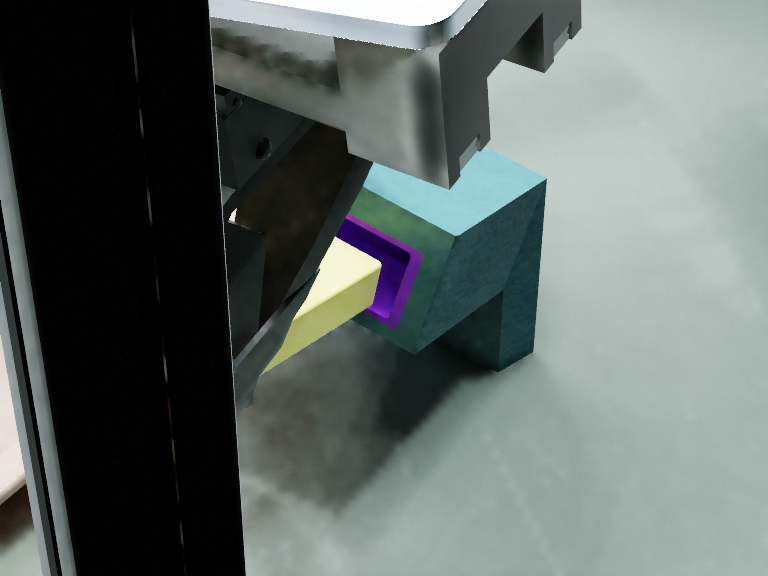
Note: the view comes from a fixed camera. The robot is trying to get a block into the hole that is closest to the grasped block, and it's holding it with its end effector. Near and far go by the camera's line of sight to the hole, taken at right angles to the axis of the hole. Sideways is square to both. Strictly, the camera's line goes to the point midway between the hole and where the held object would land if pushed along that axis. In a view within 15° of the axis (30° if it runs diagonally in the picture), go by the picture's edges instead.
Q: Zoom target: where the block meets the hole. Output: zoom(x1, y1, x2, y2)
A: zoom(190, 110, 470, 390)
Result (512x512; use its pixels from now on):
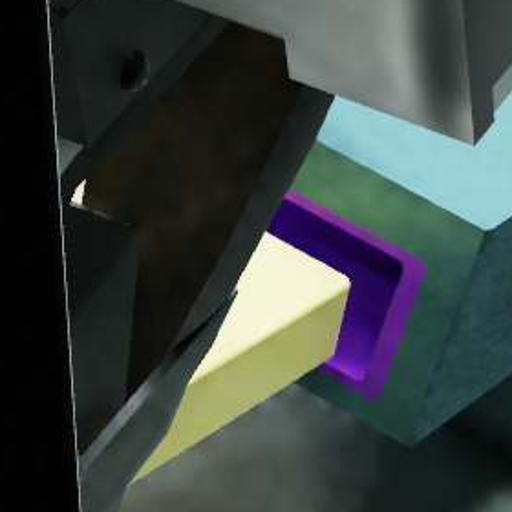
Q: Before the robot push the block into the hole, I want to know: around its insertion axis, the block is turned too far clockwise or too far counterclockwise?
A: Too far counterclockwise
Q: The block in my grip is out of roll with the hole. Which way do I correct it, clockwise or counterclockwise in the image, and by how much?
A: Clockwise, by 3°.
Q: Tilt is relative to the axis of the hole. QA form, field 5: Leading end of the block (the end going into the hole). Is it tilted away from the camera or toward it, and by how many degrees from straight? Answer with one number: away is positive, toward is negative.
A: -8°
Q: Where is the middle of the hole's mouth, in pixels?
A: (264, 258)
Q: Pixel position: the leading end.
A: (254, 265)
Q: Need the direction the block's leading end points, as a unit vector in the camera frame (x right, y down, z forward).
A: [0.56, -0.35, 0.75]
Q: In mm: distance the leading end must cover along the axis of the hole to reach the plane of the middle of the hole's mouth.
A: 2.5 mm
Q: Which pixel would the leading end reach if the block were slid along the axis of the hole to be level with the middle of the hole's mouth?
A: (265, 259)
